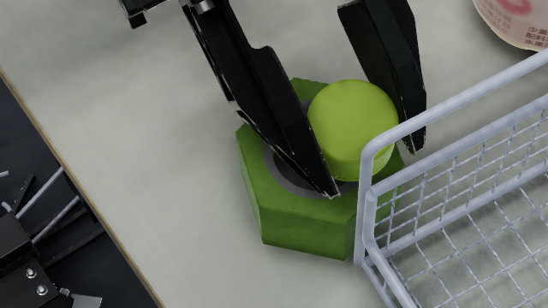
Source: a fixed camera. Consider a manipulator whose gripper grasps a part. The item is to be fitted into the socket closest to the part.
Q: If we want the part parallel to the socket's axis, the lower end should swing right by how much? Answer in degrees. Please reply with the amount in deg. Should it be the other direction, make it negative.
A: 3
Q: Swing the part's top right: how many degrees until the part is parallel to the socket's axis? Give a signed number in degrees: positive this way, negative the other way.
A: -3
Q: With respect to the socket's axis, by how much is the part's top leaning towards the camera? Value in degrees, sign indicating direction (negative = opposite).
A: 7
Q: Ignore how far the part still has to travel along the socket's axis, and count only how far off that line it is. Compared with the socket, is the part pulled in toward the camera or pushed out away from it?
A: Pushed out
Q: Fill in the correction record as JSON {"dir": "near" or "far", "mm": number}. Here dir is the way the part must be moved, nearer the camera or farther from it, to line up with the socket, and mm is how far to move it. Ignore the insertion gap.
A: {"dir": "near", "mm": 0.7}
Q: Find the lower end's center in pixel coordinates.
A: (348, 139)
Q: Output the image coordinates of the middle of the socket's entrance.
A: (319, 147)
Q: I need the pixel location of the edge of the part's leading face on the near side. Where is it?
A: (347, 182)
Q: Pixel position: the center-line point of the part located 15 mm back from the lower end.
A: (352, 123)
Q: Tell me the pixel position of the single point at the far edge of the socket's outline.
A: (320, 106)
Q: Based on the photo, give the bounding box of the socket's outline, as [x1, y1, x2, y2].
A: [271, 106, 366, 190]
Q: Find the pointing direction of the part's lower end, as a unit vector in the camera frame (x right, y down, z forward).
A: [-0.01, 0.33, 0.94]
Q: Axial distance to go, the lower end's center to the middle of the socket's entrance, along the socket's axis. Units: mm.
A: 5.0 mm
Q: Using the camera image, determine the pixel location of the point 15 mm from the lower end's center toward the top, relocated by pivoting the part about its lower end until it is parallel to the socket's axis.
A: (349, 117)
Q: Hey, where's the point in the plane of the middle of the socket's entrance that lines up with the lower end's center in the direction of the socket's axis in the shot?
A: (348, 146)
